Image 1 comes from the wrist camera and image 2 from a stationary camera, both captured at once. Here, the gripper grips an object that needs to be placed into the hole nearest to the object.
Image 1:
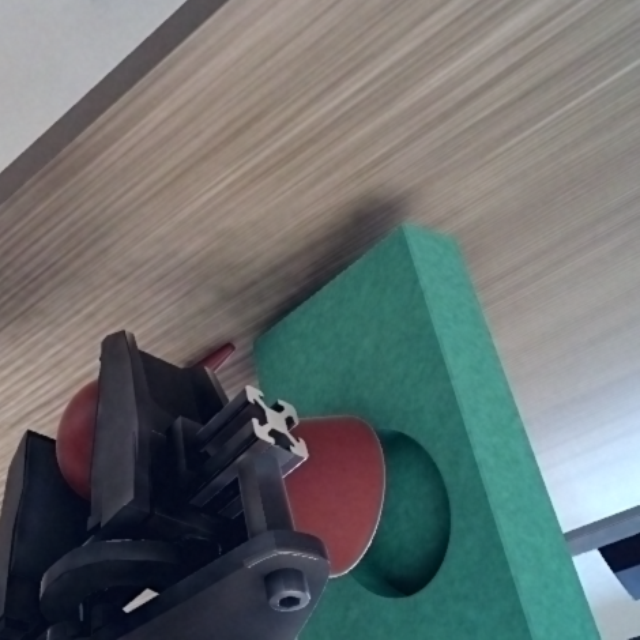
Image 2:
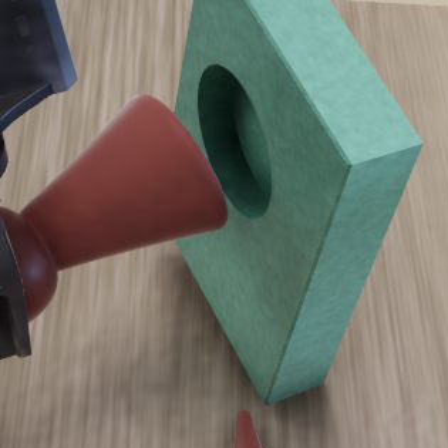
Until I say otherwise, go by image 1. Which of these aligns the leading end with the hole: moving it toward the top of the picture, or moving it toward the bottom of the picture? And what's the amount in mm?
2.5 mm down

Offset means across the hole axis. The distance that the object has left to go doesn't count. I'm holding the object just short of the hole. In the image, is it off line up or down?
up

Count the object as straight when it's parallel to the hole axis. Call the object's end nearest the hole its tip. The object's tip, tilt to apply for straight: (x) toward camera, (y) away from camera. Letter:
y

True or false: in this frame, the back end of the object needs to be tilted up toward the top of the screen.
False
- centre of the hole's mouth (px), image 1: x=382, y=510
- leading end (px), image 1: x=343, y=496
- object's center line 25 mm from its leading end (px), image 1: x=247, y=469
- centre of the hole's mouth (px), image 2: x=233, y=142
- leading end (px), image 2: x=186, y=158
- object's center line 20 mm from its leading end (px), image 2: x=118, y=199
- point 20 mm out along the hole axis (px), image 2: x=159, y=163
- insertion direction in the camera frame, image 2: [0.82, -0.30, 0.49]
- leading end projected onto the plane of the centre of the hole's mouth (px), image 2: x=230, y=145
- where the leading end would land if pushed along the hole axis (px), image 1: x=382, y=500

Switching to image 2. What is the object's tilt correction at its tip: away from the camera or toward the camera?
The tip needs 5° away from the camera.

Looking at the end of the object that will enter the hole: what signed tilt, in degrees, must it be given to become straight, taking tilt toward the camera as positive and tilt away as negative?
-5°
